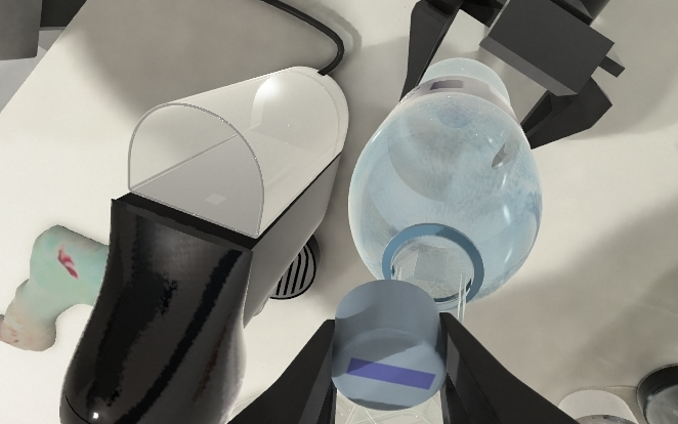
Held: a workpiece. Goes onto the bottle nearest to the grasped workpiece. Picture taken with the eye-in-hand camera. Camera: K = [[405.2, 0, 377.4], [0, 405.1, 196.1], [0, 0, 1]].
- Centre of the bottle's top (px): (425, 307)
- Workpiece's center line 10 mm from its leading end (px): (388, 350)
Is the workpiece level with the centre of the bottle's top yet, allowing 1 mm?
No
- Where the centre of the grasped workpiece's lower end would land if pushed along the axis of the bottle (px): (392, 304)
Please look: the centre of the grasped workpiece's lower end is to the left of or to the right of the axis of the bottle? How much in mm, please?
9.5 mm left
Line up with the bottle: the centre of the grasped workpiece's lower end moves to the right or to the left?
Right
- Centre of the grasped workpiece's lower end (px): (387, 321)
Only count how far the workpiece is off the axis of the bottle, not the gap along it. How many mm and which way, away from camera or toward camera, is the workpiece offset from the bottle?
1.8 mm away from the camera.
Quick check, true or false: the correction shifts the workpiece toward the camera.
True
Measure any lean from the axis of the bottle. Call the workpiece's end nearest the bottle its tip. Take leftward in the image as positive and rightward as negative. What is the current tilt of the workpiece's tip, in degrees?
12°
